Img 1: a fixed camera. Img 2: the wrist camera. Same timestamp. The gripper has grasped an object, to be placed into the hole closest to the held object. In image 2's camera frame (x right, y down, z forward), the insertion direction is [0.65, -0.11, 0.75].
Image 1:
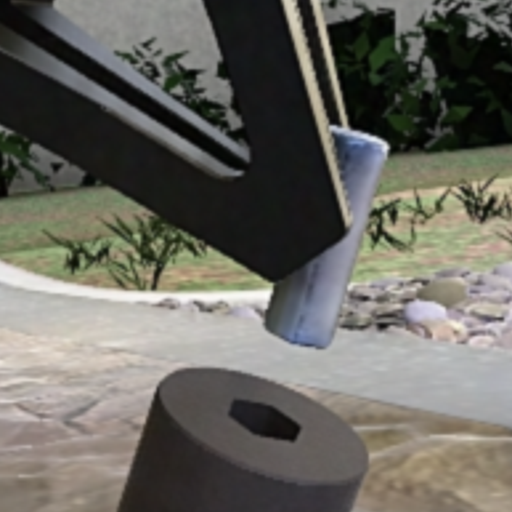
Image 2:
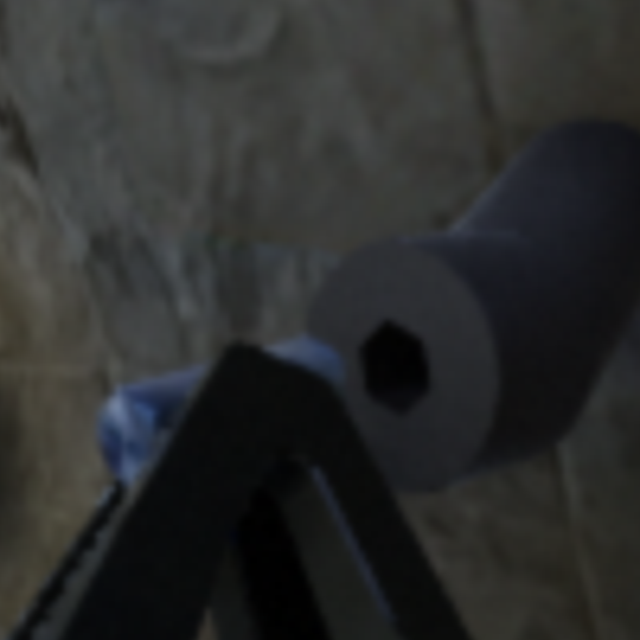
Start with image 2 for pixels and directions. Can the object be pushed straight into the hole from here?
Not yet. Tilt the object's back end 4° toward the top of the picture, pivoting on its leading end. Move the object 0.6 mm toward the bottom of the picture. Then slide it straight in.
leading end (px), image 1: (297, 335)
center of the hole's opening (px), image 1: (263, 419)
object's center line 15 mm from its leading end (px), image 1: (325, 236)
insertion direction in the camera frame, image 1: [-0.29, 0.92, 0.25]
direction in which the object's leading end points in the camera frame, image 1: [-0.24, 0.95, 0.21]
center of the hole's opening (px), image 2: (394, 368)
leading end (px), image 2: (317, 380)
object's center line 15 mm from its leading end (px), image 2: (227, 409)
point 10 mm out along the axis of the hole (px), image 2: (341, 379)
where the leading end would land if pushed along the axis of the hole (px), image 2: (393, 363)
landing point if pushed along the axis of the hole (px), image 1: (266, 421)
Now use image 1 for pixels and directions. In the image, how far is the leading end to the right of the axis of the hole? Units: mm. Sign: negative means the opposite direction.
0.5
